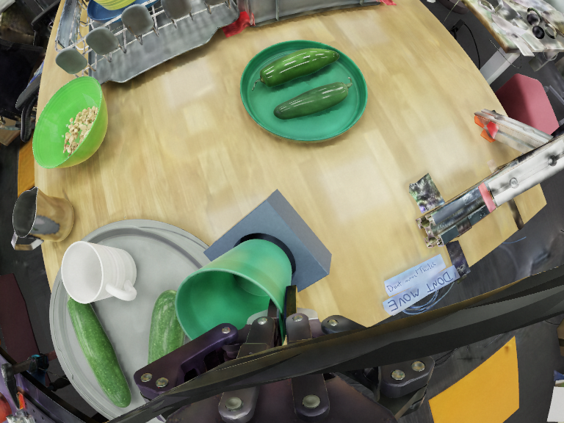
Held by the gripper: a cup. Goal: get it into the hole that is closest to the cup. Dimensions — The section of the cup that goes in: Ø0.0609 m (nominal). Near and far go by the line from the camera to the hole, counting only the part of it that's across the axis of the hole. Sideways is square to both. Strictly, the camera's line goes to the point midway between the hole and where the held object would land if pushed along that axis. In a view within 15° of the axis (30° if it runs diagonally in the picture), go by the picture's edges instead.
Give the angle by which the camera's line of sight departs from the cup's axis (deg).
28.3°
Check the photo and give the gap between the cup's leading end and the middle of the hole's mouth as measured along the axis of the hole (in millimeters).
7.8 mm
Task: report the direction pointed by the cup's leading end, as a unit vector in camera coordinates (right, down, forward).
[0.17, -0.20, 0.96]
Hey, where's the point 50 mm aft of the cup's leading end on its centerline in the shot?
(243, 296)
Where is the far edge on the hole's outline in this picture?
(249, 286)
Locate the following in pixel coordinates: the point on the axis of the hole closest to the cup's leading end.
(259, 268)
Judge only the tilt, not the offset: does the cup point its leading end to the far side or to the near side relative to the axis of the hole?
Far side
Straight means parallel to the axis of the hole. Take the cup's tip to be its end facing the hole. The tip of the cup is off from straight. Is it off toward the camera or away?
away
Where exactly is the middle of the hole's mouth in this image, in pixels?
(262, 264)
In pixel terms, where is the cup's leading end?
(260, 268)
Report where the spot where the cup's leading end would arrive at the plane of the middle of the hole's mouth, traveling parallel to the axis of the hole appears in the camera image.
(262, 264)
